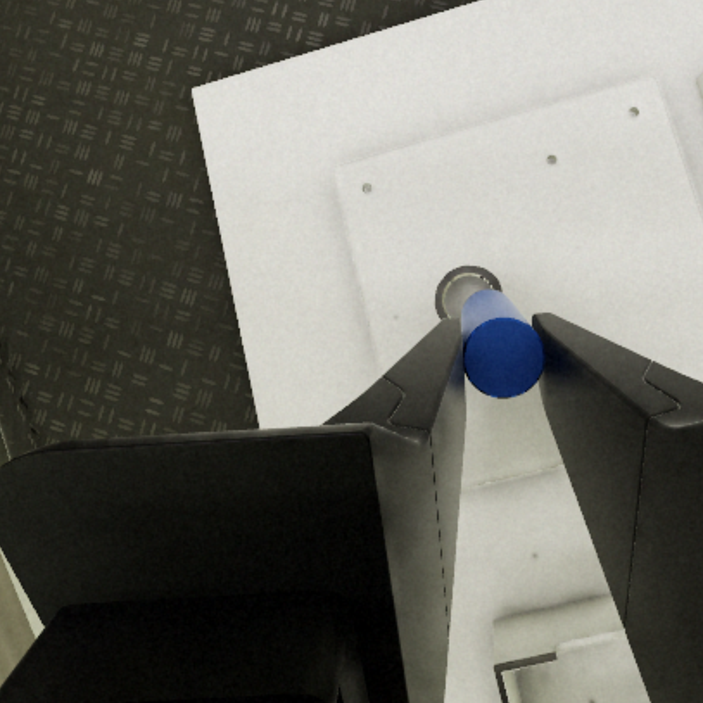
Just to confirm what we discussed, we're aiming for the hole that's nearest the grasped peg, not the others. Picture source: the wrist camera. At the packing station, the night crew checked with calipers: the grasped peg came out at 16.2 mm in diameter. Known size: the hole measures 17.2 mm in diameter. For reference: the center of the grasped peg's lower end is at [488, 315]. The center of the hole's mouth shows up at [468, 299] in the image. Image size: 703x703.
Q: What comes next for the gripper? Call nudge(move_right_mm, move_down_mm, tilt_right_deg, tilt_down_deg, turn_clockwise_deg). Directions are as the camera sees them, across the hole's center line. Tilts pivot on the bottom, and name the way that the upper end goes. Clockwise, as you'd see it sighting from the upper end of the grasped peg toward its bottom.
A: nudge(-6.3, -5.4, -4, -11, 0)
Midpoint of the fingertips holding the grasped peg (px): [492, 338]
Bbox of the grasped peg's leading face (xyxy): [461, 288, 515, 342]
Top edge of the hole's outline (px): [468, 272]
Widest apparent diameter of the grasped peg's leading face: 54 px
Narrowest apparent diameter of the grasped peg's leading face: 53 px
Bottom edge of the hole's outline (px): [468, 326]
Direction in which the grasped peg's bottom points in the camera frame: [0.02, -0.09, 1.00]
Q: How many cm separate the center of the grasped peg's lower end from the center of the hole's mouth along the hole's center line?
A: Can't tell exactly from nearly end-on: roughly 0.60 to 2.20 cm. A look from the side would help.
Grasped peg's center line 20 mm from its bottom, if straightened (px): [487, 314]
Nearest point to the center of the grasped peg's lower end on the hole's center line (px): [467, 297]
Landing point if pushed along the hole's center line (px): [488, 316]
